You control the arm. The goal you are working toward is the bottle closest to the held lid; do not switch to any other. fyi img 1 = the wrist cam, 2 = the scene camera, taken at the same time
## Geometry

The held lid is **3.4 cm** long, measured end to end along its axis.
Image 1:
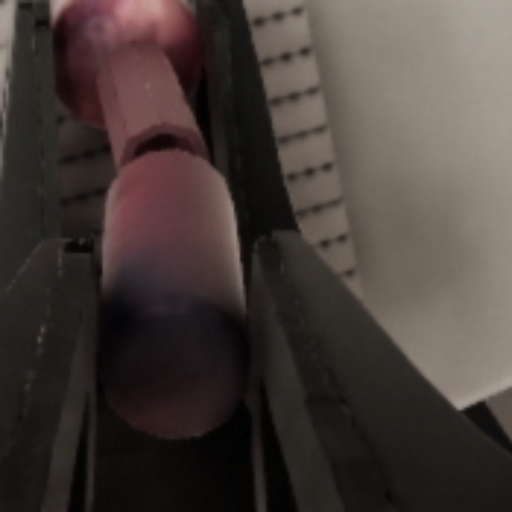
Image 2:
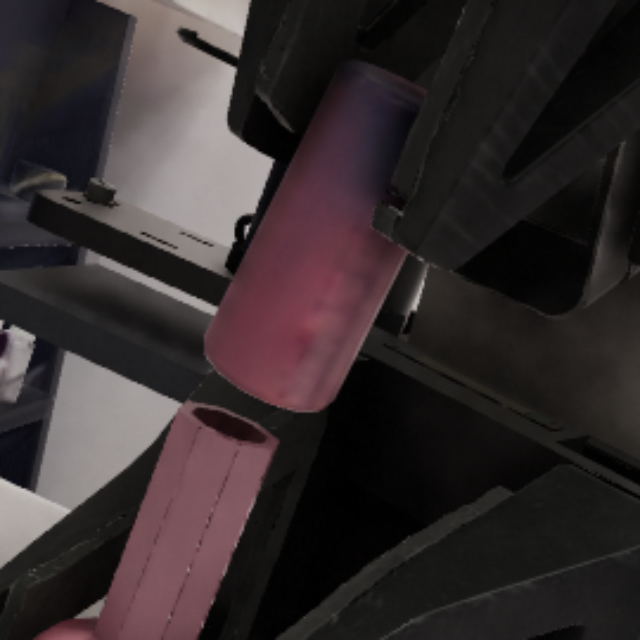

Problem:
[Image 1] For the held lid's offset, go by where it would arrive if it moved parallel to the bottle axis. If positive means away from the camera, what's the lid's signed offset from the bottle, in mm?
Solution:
+2.3 mm

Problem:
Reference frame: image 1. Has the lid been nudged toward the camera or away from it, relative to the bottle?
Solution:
Away from it

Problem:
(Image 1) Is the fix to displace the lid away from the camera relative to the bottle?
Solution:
No

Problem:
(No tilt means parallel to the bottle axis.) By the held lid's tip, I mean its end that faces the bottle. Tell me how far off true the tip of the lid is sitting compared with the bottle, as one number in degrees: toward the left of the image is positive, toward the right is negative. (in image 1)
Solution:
-7°

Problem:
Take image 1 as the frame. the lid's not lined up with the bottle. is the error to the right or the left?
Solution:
to the left

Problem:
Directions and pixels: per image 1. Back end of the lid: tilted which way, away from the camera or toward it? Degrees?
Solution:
Toward the camera, 8°

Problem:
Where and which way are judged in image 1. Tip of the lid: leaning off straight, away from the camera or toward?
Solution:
Away

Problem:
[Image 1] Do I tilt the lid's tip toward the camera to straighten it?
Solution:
Yes.
